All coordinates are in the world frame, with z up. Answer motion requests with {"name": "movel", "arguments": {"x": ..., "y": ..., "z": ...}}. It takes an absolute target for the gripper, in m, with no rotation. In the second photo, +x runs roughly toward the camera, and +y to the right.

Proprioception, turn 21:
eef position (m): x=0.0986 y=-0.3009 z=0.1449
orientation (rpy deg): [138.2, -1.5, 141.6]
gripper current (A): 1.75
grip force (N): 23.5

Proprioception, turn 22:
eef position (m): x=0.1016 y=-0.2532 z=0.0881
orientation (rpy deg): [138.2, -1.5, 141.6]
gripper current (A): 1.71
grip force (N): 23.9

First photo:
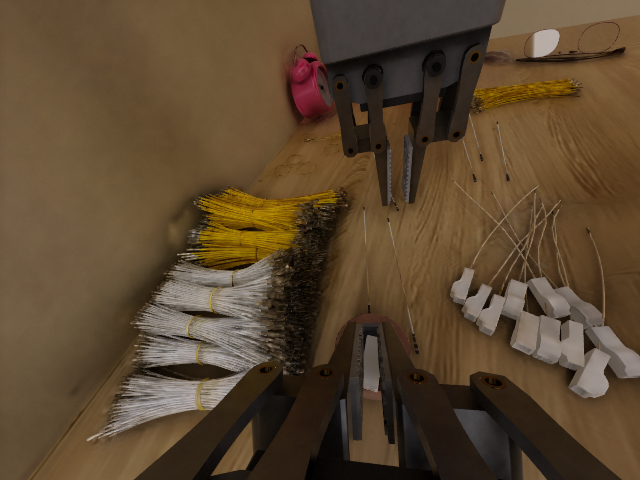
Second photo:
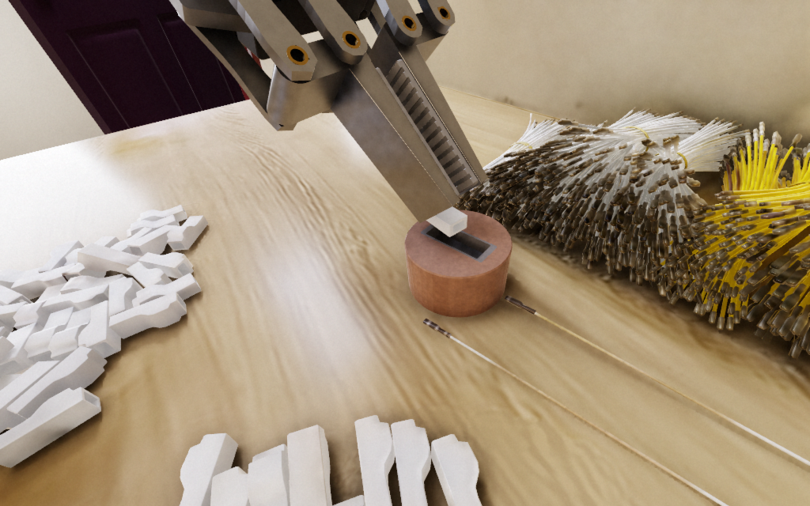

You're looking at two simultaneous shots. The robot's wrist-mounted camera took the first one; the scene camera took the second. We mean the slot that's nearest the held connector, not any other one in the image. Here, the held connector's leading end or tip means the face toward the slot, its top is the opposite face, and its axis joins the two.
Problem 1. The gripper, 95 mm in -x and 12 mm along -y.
{"name": "movel", "arguments": {"x": 0.0066, "y": -0.2652, "z": 0.0881}}
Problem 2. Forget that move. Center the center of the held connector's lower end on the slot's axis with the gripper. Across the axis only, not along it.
{"name": "movel", "arguments": {"x": 0.1081, "y": -0.2450, "z": 0.0881}}
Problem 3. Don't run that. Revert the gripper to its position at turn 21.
{"name": "movel", "arguments": {"x": 0.0986, "y": -0.3009, "z": 0.1449}}
